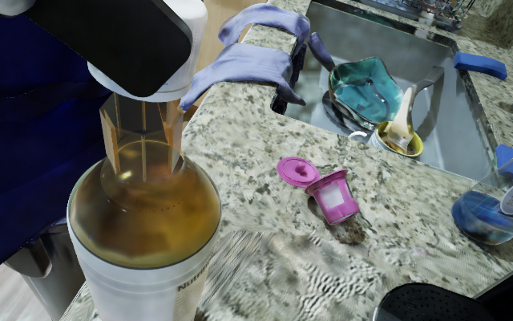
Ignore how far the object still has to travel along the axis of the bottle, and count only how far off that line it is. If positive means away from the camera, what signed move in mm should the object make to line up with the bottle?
-2.3 mm
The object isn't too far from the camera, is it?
Yes, it is.
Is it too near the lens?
No
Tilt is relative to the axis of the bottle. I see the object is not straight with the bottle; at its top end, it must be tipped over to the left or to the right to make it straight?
It must be tipped to the left.
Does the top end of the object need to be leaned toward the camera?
Yes
